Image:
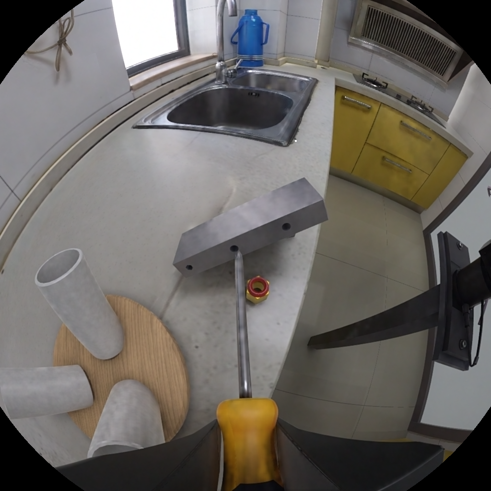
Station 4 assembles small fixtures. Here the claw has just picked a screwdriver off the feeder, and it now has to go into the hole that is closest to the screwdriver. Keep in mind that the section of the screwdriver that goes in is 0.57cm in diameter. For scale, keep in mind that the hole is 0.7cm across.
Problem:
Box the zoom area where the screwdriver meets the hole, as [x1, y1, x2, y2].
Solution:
[190, 210, 290, 310]
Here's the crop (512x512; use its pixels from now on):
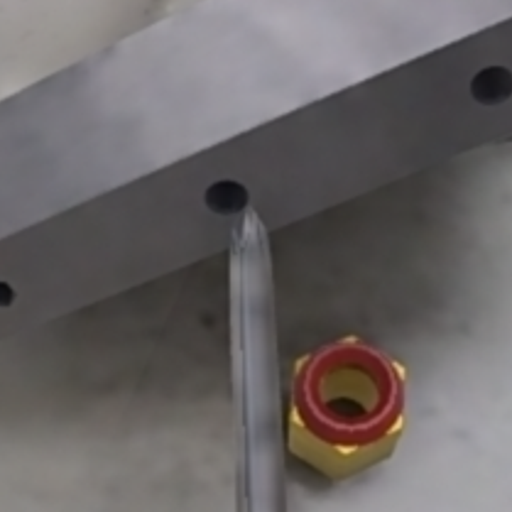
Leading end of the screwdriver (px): (248, 209)
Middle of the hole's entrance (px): (226, 197)
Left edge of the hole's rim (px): (204, 198)
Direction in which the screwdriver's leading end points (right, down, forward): [-0.05, -0.63, 0.78]
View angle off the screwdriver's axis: 40°
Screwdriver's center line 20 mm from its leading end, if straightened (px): (253, 306)
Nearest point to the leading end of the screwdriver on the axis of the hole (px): (227, 235)
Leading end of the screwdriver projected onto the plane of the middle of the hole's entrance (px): (246, 171)
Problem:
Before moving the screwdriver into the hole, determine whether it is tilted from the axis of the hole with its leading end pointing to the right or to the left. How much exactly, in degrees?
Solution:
0°
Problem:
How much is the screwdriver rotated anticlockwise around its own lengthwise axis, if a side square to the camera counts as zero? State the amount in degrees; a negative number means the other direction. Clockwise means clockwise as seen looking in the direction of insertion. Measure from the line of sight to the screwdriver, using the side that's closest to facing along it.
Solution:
+26
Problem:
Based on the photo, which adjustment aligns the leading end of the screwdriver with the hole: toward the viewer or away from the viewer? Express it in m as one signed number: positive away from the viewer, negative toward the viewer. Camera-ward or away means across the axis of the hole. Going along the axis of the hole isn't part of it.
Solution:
+0.005
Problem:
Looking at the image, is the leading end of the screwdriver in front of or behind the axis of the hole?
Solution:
In front
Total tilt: 1°
